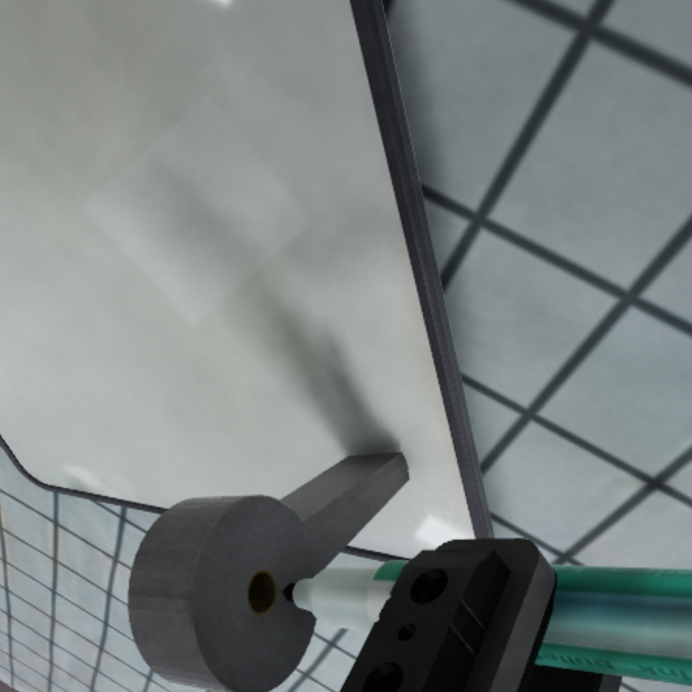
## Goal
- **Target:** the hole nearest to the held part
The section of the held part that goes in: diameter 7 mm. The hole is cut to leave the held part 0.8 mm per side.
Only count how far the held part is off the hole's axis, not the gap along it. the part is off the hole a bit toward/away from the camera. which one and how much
away, 6 mm
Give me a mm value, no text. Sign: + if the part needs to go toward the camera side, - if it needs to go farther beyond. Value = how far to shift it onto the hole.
6
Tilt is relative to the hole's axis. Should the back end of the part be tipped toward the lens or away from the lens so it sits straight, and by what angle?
Away from the lens, 11°
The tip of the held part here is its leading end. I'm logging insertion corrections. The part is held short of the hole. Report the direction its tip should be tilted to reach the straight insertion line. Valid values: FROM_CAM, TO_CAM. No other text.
TO_CAM
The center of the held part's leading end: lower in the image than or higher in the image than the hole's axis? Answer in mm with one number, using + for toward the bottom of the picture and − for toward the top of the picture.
0
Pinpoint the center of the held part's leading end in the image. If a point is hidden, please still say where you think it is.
(284, 592)
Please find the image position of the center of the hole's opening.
(262, 592)
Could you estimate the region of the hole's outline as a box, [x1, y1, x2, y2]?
[248, 572, 274, 612]
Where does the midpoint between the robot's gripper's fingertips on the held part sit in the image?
(514, 632)
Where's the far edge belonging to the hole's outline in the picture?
(274, 593)
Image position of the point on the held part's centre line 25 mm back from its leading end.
(359, 598)
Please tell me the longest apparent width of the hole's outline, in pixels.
40 px
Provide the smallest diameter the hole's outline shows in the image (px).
26 px
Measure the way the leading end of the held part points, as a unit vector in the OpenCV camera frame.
[-0.63, 0.21, 0.75]
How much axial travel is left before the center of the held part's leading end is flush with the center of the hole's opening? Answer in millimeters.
2 mm
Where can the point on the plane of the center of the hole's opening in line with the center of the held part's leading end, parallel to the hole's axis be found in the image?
(278, 591)
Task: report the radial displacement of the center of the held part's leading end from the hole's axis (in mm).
6 mm
